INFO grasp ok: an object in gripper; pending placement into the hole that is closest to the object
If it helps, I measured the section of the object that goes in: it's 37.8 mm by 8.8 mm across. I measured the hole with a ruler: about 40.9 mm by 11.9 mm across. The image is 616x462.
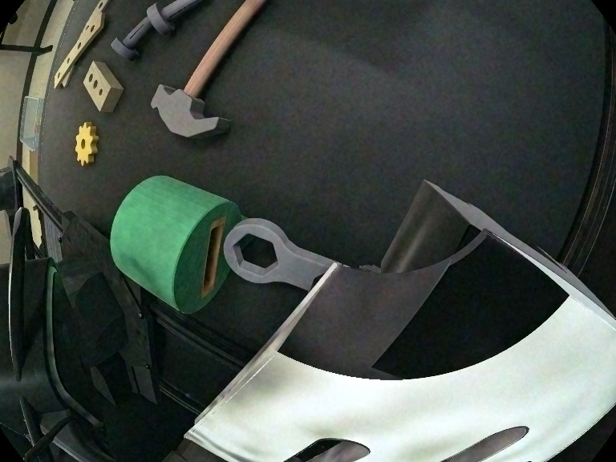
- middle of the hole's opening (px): [212, 259]
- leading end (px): [226, 240]
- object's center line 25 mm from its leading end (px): [267, 256]
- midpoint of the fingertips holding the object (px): [367, 287]
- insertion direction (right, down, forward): [-0.92, -0.36, 0.12]
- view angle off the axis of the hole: 65°
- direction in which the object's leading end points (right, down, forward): [-0.94, -0.35, -0.04]
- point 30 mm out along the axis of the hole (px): [260, 282]
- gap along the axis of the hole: 1.7 mm
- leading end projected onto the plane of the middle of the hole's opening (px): [223, 239]
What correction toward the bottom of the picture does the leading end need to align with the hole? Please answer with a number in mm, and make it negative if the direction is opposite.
13.1
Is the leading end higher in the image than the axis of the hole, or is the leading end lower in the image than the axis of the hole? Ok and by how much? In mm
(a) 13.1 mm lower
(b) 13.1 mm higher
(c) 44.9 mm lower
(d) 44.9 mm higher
b
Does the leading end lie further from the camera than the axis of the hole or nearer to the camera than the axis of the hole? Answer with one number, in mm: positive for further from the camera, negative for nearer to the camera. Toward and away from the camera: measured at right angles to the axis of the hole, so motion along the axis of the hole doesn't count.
3.2
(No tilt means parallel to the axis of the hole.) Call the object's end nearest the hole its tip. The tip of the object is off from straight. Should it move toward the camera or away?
away
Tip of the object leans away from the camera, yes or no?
No
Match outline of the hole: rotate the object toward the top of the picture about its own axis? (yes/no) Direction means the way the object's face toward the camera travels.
yes
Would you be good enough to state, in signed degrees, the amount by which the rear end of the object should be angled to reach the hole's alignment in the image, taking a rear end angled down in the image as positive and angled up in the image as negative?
+3°
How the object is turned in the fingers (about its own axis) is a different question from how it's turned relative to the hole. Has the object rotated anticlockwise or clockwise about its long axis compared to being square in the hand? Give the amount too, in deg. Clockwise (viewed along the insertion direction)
2° anticlockwise
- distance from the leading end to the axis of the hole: 13.5 mm
